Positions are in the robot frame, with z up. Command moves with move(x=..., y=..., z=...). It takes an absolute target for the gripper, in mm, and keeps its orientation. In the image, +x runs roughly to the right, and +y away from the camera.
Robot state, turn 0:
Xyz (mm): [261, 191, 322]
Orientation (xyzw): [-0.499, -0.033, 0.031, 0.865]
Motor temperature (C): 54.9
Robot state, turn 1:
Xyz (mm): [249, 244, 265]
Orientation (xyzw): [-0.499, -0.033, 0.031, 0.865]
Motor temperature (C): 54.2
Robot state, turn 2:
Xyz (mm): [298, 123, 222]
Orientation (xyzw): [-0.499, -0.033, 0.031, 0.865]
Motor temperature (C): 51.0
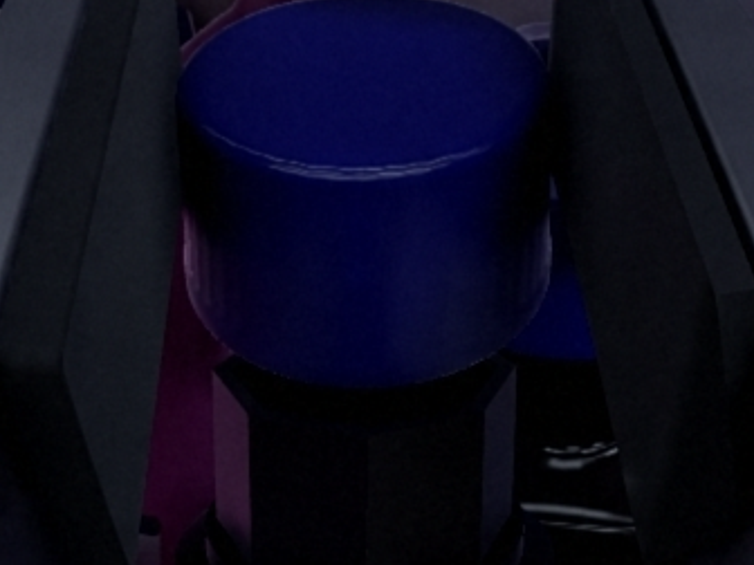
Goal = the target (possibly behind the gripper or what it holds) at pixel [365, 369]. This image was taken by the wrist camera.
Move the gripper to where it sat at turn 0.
move(x=261, y=191, z=322)
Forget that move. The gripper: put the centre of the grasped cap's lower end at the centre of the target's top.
move(x=298, y=119, z=214)
